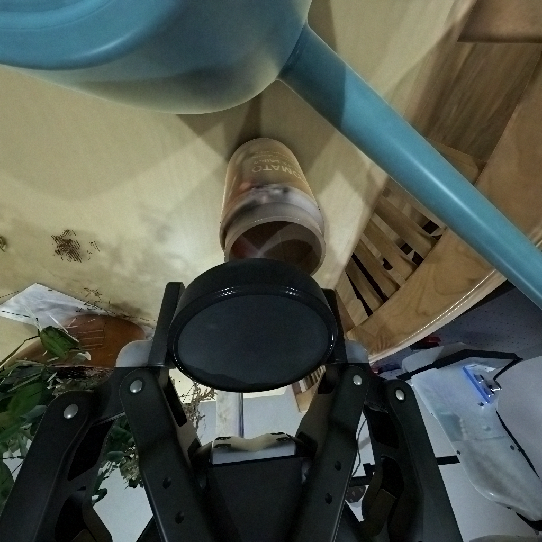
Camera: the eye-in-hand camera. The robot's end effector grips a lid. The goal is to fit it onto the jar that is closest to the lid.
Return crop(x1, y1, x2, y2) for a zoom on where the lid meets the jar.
crop(130, 140, 420, 430)
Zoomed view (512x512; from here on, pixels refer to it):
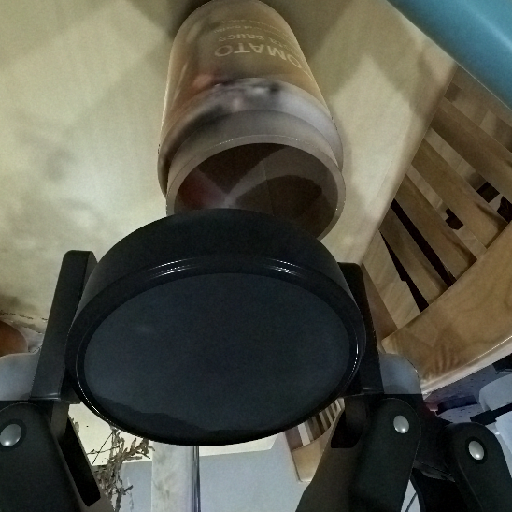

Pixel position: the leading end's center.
[219, 319]

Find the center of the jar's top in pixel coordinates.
[257, 212]

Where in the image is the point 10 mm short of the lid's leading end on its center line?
[220, 348]

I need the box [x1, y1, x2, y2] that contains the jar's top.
[165, 134, 346, 266]

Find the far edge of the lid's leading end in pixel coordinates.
[231, 393]

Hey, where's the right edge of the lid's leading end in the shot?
[345, 303]

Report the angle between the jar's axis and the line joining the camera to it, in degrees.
45

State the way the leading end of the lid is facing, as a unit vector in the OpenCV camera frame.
[-0.10, -0.55, 0.83]

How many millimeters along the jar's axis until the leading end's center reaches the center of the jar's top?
42.8 mm

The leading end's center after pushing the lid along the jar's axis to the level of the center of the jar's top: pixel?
[215, 213]

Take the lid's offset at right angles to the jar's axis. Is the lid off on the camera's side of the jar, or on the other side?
the camera's side

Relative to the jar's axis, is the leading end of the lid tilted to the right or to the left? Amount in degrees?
2 degrees left

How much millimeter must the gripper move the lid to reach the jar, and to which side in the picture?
15.4 mm to the right

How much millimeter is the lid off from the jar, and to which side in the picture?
15.4 mm to the left

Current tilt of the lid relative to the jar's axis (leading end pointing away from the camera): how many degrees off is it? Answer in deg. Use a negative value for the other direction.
14

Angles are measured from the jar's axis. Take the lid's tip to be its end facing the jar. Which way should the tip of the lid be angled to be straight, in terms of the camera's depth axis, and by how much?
Toward the camera, 14°

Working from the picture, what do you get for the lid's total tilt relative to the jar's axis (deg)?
14
